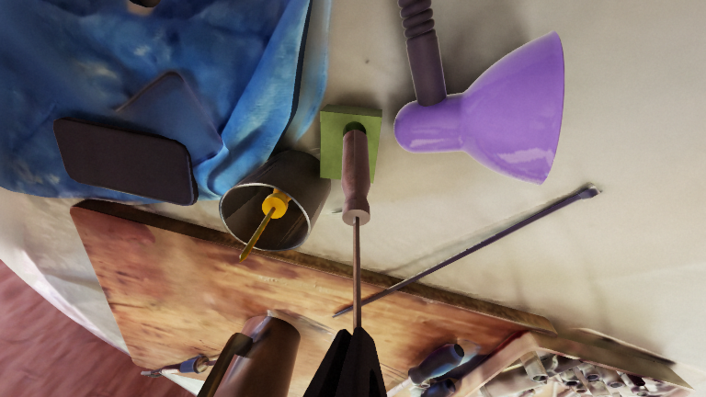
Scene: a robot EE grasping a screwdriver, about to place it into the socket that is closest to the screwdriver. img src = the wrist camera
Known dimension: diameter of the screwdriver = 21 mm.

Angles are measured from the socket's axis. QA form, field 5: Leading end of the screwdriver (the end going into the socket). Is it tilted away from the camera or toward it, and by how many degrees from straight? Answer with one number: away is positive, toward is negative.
-16°

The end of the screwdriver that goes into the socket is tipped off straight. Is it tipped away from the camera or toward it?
toward

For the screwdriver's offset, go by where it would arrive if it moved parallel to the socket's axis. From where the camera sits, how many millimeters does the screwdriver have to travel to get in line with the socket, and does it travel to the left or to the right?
1.8 mm, to the left

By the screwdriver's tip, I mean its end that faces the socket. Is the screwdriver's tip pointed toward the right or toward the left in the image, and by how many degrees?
Toward the left, 10°

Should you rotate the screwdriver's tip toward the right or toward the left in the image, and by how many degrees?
Toward the right, 10°

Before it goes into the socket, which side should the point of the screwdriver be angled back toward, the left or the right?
It should be angled back toward the right.
